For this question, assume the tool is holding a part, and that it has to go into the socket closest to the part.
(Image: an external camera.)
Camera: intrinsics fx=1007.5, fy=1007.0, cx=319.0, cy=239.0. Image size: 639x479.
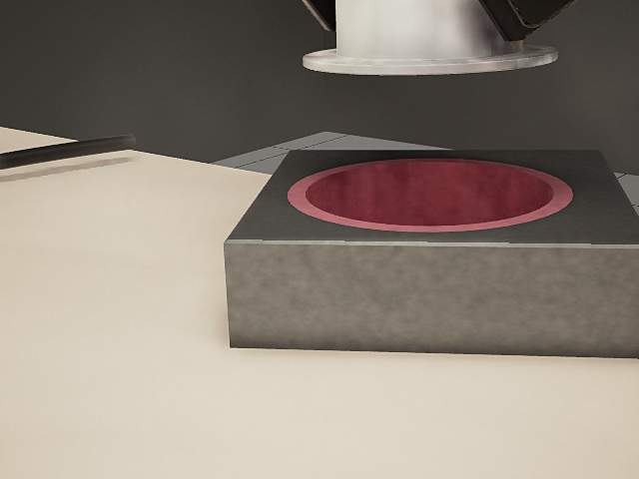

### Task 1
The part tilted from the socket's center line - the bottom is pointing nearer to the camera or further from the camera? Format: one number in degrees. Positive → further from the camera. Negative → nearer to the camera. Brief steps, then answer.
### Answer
If it were straight, the part would be seen about 82° from end-on
It's seen about 86° from end-on
Its rear end leans 86 - 82 = 4° further from the camera, so its bottom points nearer to the camera
=> -4
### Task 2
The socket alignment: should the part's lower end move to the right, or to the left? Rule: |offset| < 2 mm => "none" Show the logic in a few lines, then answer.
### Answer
Bottom at (428, 64), socket at (428, 190)
Gap along the axis ≈ 30.0 mm
Pushed straight in, it lands at (428, 190)
Its miss has a component of 0.4 px to the right
Scale that way ≈ 4.22 px/mm
Offset = 0.4 / 4.22 = 0.1 mm
=> none
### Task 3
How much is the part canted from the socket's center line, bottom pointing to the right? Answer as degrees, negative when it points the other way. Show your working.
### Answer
Bottom at (428, 64)
10 mm back along its center line: (428, 19)
If it were straight, that would be at (428, 19)
The difference has a component of 0.8 px to the left
At about 4.45 px/mm, that's 0.8 / 4.45 = 0.2 mm
Its rear end leans asin(0.2 / 10) = 1° that way, so its bottom points to the right
=> 1
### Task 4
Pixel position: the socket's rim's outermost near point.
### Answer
(427, 227)
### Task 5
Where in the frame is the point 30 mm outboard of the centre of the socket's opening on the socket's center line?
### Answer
(428, 63)
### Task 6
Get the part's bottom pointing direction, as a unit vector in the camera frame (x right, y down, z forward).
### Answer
[0.04, 0.97, 0.24]
